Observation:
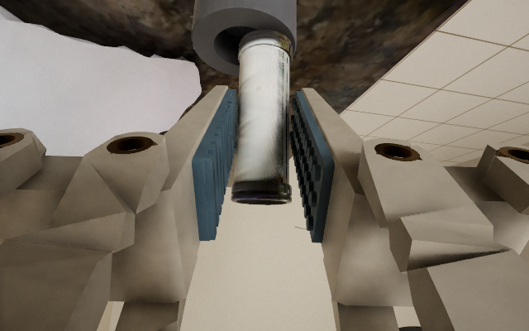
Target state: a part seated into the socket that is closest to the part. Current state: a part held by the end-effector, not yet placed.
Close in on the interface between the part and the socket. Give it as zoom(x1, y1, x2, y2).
zoom(120, 0, 430, 310)
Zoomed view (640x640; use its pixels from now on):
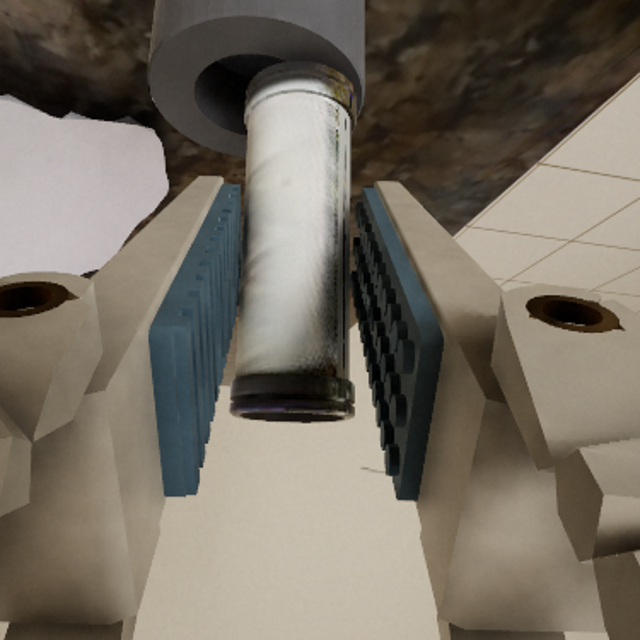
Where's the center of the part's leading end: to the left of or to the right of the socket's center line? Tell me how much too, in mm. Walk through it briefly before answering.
Leading end at (300, 97), socket at (256, 99)
Gap along the axis ≈ 0.3 mm
Pushed straight in, it lands at (301, 95)
Its miss has a component of 44.0 px right
Scale that way ≈ 5.42 px/mm
Offset = 44.0 / 5.42 = 8.1 mm
=> Right, 8.1 mm
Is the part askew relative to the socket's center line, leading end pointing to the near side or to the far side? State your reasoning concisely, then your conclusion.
Leading end at (300, 97)
50 mm back along its center line: (294, 364)
If it were straight, that would be at (291, 362)
The difference has a component of 2.5 px to the far side
At about 1.44 px/mm, that's 2.5 / 1.44 = 1.7 mm
Its rear end leans asin(1.7 / 50) = 2° that way, so its leading end points to the near side
=> Near side
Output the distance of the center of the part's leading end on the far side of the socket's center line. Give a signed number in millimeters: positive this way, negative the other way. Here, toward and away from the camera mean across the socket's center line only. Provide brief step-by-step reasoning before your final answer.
Leading end at (300, 97), socket at (256, 99)
Gap along the axis ≈ 0.3 mm
Pushed straight in, it lands at (301, 95)
Its miss has a component of 7.0 px to the near side
Scale that way ≈ 3.59 px/mm
Offset = 7.0 / 3.59 = 1.9 mm
=> -1.9
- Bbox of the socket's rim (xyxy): [193, 53, 319, 136]
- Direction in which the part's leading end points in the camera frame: [0.02, -0.97, 0.23]
